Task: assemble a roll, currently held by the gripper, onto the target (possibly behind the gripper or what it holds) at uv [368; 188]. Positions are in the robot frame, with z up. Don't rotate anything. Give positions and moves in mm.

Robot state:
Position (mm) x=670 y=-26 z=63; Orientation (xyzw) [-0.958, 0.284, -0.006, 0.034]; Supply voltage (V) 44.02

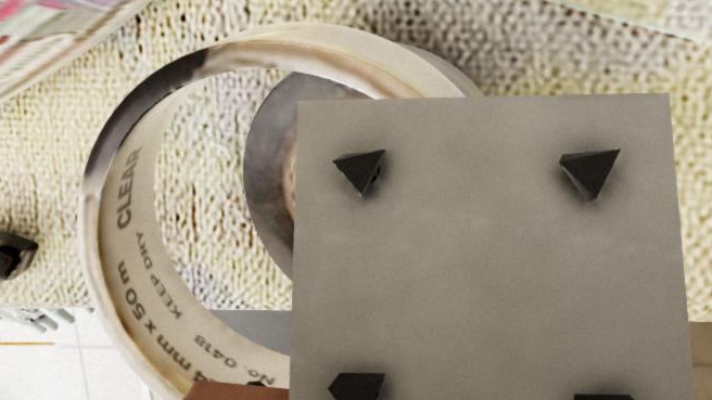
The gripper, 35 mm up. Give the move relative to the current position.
x=0 y=0 z=35
